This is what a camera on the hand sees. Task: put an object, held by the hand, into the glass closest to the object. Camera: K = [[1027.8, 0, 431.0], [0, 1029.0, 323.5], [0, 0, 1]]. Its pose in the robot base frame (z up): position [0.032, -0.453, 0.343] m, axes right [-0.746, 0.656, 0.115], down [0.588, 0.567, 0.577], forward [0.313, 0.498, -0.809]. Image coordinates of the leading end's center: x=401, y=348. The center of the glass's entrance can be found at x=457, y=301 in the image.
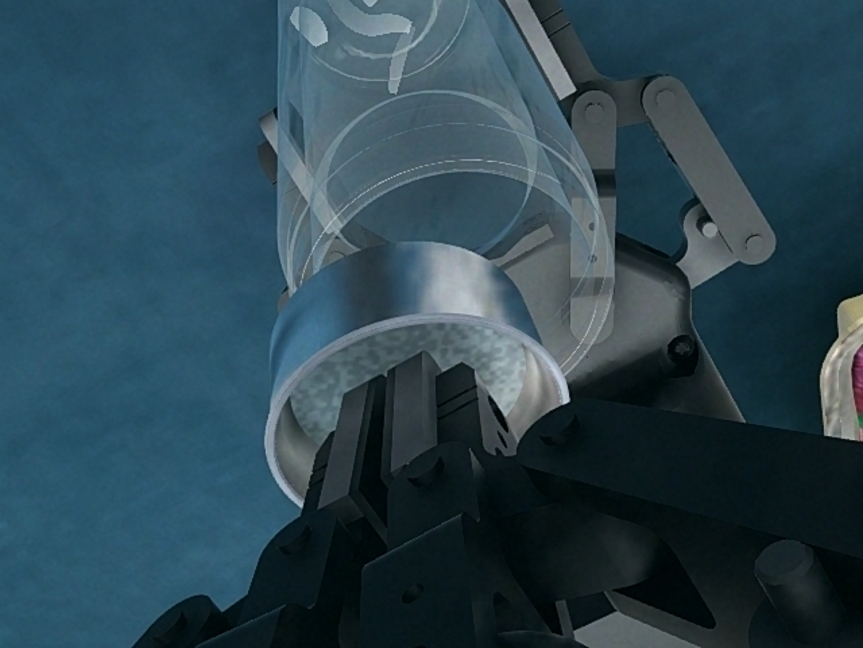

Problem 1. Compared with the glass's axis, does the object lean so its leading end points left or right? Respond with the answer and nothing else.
left

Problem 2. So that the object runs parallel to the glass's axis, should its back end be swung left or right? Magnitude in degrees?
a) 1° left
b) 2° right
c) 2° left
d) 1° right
c

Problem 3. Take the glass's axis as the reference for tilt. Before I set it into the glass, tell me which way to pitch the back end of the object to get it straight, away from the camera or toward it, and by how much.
Toward the camera by 5°

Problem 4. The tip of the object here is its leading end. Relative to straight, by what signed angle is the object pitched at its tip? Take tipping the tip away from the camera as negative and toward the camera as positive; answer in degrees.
+5°

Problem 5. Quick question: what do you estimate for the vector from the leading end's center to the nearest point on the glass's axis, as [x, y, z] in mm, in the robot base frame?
[-9.9, 6.4, 0.0]

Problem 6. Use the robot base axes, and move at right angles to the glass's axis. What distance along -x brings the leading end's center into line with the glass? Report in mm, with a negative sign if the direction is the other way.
9.9

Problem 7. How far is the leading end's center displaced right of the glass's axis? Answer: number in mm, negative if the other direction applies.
-11.8

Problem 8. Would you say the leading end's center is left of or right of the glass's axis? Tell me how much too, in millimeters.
left, 11.8 mm

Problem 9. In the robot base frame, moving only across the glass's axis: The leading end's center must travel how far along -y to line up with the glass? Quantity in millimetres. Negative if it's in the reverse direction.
-6.4

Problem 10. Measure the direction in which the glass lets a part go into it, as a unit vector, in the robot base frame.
[0.00, 0.00, -1.00]

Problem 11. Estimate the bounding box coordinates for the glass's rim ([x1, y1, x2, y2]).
[314, 173, 597, 411]

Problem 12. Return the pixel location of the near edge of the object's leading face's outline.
x=378, y=244

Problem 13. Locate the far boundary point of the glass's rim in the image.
x=476, y=408

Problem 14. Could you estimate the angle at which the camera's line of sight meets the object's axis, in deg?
42°

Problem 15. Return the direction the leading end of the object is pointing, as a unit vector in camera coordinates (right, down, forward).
[-0.17, -0.64, 0.75]

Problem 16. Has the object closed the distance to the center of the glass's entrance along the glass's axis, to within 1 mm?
no

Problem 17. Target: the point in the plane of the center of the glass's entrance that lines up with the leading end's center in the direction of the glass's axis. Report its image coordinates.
x=396, y=313
